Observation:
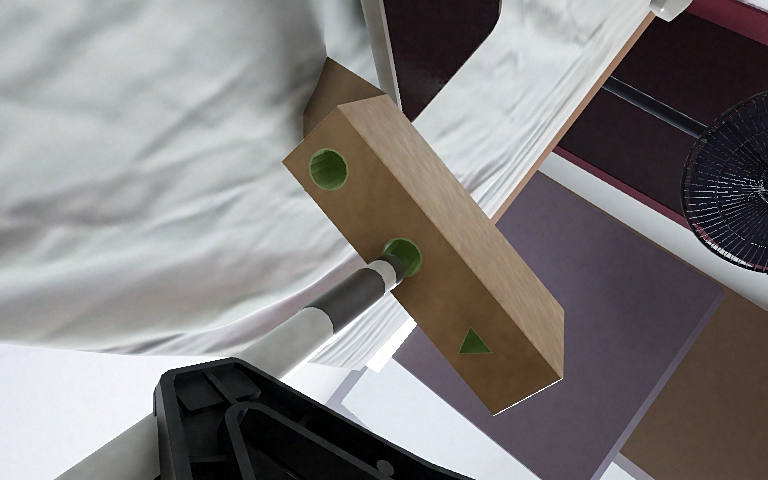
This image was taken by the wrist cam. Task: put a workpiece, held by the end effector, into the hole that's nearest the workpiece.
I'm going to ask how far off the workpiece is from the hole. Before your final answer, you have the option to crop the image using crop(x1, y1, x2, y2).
crop(330, 220, 440, 330)
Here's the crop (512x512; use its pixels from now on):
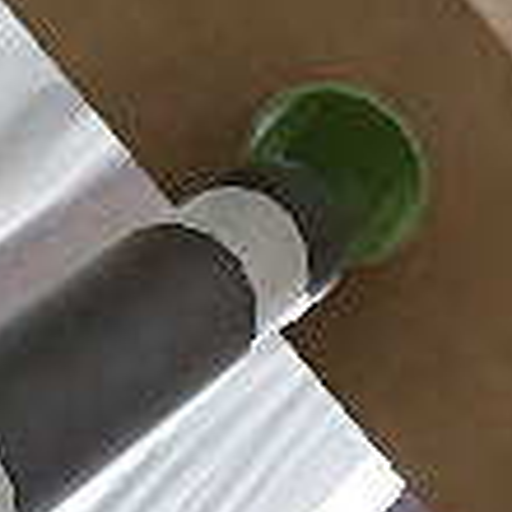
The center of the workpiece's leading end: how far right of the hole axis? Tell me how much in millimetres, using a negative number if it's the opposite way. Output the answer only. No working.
-3
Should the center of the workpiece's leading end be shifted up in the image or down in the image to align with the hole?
up
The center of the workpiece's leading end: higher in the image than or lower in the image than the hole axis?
lower
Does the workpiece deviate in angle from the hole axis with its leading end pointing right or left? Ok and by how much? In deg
3° right
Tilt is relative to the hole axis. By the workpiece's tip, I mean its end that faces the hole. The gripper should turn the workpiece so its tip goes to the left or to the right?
So the tip goes to the left.
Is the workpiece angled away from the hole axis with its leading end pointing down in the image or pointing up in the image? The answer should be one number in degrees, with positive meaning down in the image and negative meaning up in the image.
5
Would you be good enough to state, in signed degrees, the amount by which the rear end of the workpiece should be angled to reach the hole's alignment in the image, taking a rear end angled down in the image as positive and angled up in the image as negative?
+5°
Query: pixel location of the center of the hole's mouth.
[333, 176]
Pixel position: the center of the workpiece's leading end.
[279, 227]
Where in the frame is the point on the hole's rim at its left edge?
[246, 167]
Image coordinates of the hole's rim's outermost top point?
[334, 90]
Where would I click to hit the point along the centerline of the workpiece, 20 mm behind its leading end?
[154, 323]
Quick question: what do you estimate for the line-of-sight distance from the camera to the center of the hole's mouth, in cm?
16.2 cm
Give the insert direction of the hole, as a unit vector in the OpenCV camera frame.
[0.30, -0.31, 0.90]
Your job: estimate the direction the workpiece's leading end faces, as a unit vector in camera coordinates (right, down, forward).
[0.35, -0.22, 0.91]
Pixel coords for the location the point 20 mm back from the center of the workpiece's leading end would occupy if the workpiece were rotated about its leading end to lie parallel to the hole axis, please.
[174, 354]
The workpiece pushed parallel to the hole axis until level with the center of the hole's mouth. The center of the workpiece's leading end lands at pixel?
[292, 211]
